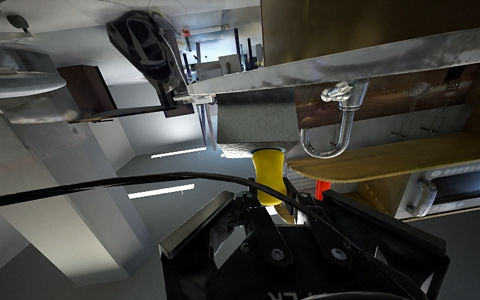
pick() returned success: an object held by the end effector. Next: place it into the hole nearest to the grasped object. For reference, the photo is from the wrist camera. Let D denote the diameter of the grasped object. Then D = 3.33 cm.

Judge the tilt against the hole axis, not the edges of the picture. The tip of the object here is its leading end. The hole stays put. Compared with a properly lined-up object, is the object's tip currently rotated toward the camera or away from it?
The tip is rotated 5° away from the camera.

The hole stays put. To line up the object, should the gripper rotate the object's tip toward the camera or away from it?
Rotate the tip 5° toward the camera.

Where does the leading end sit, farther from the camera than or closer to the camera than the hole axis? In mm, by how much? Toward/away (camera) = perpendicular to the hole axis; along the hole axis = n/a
Unclear from this view: probably between 8 mm closer and 11 mm farther. A closer look or another angle would help.

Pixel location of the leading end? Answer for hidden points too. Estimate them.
[267, 154]

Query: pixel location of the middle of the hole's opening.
[265, 152]

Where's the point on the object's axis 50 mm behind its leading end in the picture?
[270, 203]

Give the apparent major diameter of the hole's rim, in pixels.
31 px

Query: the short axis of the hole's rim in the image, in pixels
8 px

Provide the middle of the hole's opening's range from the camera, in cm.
16.9 cm

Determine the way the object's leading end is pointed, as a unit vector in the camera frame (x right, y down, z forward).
[0.00, -0.94, 0.35]

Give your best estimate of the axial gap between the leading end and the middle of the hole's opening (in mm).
3 mm

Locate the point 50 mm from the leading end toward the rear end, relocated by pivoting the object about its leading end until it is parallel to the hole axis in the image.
[270, 203]

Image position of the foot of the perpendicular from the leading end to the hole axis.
[266, 154]
